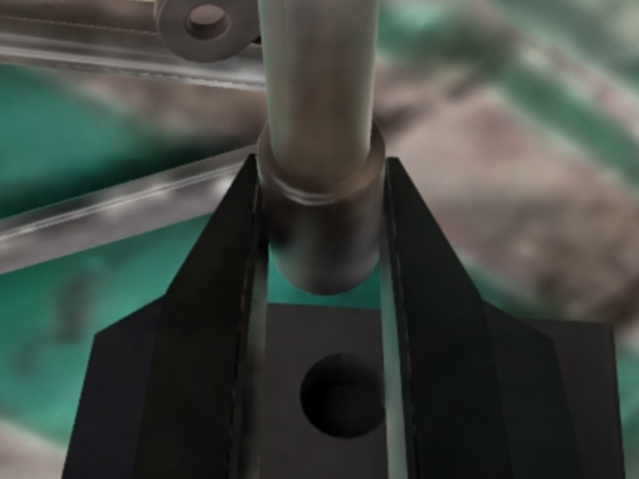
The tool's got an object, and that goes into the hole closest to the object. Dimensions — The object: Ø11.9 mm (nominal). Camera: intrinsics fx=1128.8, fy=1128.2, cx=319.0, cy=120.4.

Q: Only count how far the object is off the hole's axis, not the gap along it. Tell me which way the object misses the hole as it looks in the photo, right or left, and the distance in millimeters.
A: Left, 2.0 millimeters
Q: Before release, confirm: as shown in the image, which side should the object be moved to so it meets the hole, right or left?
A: Right
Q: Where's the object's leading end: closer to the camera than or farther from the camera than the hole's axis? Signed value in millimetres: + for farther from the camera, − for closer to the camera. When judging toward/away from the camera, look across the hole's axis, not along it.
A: -2.4
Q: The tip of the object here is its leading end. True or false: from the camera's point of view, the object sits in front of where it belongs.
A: True
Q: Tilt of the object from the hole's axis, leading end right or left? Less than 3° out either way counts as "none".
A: none
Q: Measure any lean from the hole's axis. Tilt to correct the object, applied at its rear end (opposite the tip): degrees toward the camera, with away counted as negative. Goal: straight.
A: -6°
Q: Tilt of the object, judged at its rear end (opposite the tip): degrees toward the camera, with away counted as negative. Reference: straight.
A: 6°
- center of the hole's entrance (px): x=345, y=394
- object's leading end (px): x=325, y=248
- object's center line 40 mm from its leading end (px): x=314, y=40
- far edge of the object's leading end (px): x=325, y=198
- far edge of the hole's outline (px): x=344, y=351
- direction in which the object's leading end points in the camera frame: [0.03, 0.50, 0.86]
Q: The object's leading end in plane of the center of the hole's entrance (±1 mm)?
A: no
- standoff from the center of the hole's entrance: 45.7 mm
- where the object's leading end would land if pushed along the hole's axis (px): x=331, y=410
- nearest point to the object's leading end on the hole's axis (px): x=343, y=229
